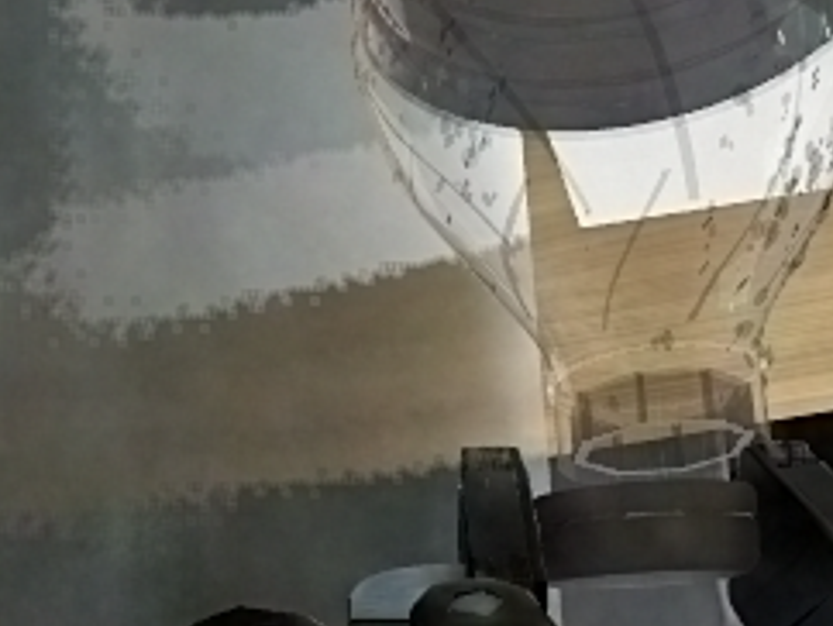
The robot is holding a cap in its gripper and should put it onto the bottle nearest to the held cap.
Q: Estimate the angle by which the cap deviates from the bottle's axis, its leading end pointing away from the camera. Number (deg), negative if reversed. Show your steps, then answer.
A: Leading end at (637, 496)
10 mm back along its center line: (643, 583)
If it were straight, that would be at (645, 581)
The difference has a component of 2.6 px further from the camera
At about 1.84 px/mm, that's 2.6 / 1.84 = 1.4 mm
Its tail end leans asin(1.4 / 10) = 8° that way, so its leading end points nearer to the camera
=> -8
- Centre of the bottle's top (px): (663, 448)
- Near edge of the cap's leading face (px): (633, 481)
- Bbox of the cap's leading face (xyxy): [522, 478, 755, 512]
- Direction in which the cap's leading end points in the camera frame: [-0.05, -0.99, 0.10]
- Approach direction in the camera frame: [-0.05, -0.97, 0.24]
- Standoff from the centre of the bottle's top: 5.4 mm
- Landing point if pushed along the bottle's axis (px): (632, 452)
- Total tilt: 8 degrees
